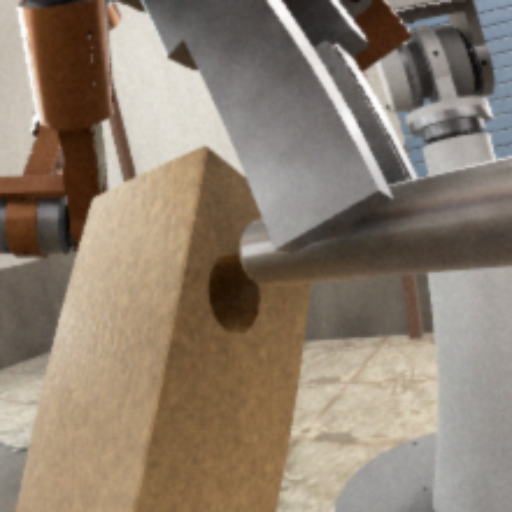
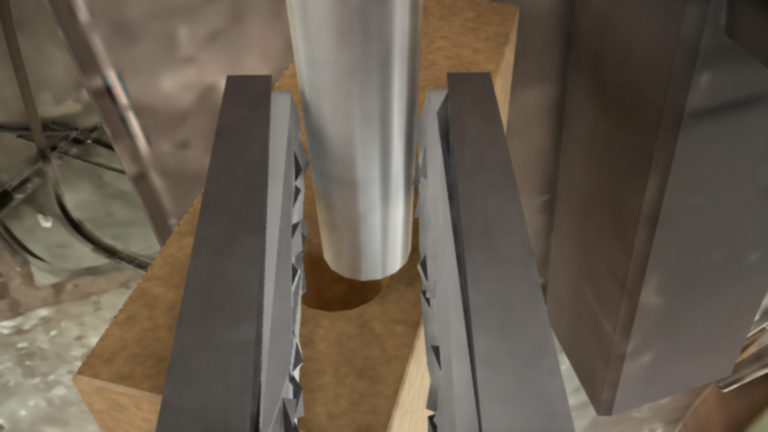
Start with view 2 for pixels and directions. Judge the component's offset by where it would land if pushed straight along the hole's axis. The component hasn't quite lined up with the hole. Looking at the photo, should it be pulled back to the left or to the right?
It should be pulled back to the left.
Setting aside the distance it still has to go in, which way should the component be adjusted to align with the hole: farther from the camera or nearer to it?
Farther
